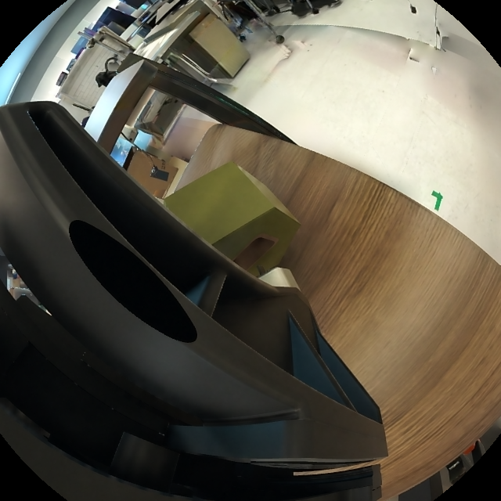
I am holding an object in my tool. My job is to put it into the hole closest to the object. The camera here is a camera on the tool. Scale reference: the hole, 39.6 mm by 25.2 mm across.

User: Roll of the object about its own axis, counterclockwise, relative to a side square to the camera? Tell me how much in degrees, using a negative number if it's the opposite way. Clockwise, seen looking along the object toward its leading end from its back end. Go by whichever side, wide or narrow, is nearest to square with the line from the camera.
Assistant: 28
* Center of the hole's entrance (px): (245, 261)
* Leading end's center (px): (251, 271)
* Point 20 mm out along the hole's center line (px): (263, 287)

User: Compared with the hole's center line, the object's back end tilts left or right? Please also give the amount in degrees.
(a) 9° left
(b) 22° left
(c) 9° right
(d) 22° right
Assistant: a

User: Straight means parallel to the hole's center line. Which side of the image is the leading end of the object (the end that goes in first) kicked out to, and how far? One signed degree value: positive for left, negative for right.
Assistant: -9°
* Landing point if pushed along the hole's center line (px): (244, 261)
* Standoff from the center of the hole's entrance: 7.7 mm
